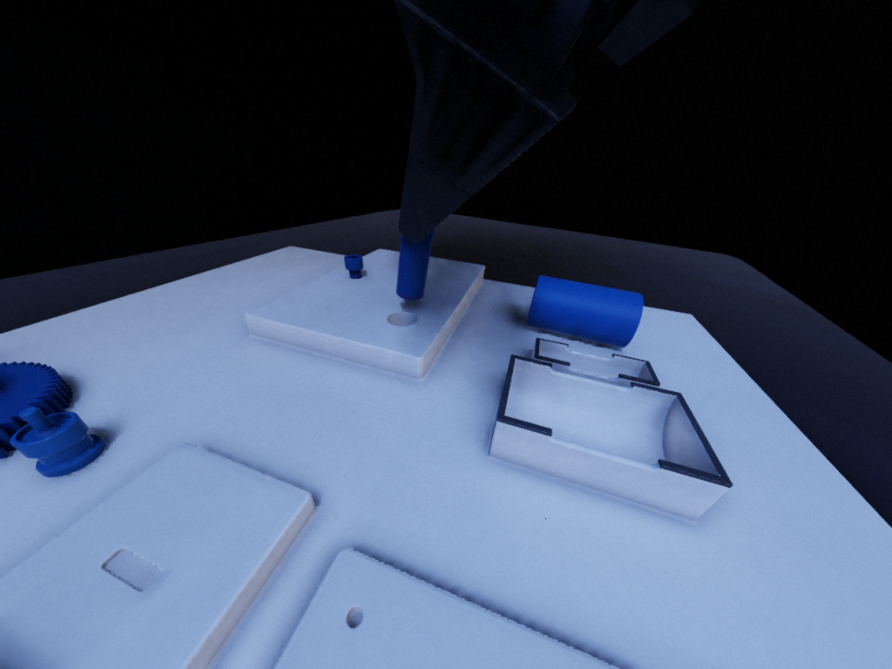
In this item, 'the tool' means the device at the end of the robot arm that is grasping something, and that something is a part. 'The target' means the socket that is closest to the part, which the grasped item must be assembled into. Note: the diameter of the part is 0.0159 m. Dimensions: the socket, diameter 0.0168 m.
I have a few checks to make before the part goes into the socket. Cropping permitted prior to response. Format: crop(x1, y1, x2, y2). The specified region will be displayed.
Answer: crop(340, 240, 480, 380)
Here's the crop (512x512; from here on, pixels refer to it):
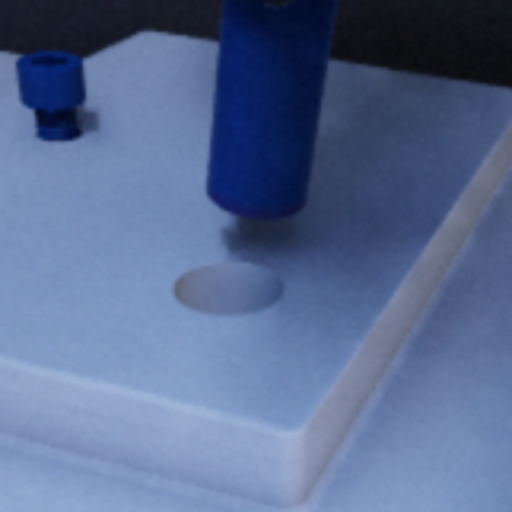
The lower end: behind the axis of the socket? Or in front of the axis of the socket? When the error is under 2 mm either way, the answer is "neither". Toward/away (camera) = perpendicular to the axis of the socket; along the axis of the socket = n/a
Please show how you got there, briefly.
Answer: Lower end at x=256, y=196, socket at x=228, y=287
Gap along the axis ≈ 10.7 mm
Pushed straight in, it lands at x=256, y=257
Its miss has a component of 29.5 px away from the viewer
Scale that way ≈ 2.98 px/mm
Offset = 29.5 / 2.98 = 9.9 mm
=> behind
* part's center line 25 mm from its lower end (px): x=275, y=42
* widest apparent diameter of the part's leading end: 102 px
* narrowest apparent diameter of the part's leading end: 47 px
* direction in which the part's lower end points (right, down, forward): [-0.18, 0.80, 0.57]
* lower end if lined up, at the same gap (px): x=227, y=224
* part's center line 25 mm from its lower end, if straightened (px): x=255, y=36
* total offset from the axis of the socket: 10.9 mm
